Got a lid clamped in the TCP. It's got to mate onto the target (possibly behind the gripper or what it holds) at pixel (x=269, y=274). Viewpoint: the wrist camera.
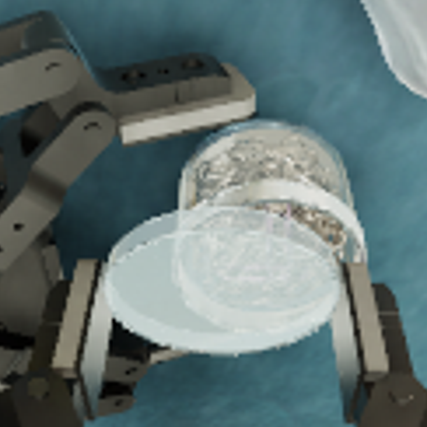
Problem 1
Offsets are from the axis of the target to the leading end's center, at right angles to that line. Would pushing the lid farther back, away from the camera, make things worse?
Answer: No
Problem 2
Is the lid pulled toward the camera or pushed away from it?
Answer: pulled
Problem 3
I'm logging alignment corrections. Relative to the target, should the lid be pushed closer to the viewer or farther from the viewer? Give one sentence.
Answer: It should be pushed farther from the viewer.
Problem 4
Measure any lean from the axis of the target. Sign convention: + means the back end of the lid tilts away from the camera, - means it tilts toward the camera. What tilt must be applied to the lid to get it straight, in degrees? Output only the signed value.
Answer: -10.1
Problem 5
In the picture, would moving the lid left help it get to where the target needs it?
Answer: No
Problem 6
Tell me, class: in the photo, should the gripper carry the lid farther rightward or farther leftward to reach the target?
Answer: It should carry it farther rightward.
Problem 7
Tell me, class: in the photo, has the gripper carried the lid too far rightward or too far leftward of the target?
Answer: It has carried it too far leftward.
